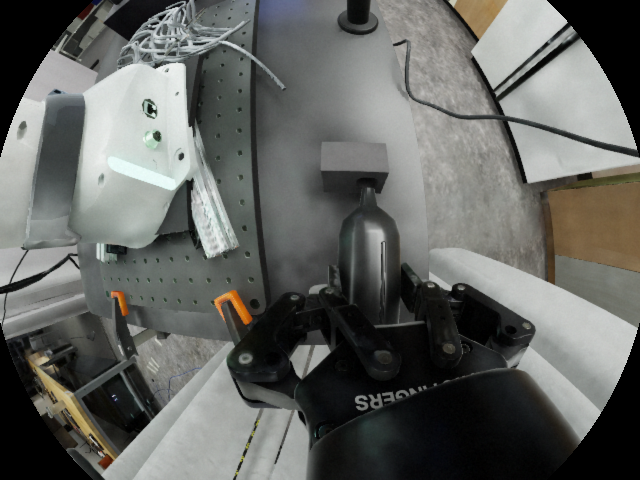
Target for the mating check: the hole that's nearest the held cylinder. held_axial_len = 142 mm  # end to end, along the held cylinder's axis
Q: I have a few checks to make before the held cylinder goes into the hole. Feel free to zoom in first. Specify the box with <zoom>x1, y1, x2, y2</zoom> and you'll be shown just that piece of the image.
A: <zoom>340, 150, 470, 280</zoom>
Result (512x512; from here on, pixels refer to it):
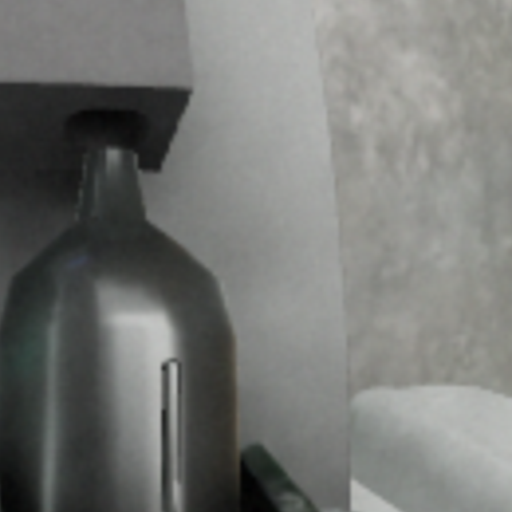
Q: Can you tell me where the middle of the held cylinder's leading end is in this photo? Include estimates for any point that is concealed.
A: (110, 155)
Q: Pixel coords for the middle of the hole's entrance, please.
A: (107, 129)
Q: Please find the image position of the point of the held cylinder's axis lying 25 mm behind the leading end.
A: (112, 280)
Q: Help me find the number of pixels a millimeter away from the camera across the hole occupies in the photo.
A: 2.4
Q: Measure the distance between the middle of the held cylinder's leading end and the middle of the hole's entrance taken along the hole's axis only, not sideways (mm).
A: 5.8
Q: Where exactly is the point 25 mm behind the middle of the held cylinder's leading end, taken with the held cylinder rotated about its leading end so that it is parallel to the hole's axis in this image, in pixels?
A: (115, 275)
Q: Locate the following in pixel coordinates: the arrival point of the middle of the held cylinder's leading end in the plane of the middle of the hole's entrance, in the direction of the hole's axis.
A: (108, 129)
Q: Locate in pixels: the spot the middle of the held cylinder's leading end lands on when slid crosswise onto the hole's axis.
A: (108, 155)
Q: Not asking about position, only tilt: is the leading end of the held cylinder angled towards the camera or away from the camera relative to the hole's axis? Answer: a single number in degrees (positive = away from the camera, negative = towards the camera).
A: -9
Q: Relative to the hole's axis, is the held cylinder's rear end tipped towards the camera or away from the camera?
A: Away
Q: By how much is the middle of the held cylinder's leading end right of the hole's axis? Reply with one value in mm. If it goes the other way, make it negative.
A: 0.3
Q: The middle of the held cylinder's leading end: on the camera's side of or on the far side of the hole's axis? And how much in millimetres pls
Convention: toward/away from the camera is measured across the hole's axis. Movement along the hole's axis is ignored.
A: 0.1 mm to the far side
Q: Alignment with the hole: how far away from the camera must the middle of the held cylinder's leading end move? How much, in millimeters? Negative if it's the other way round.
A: -0.1
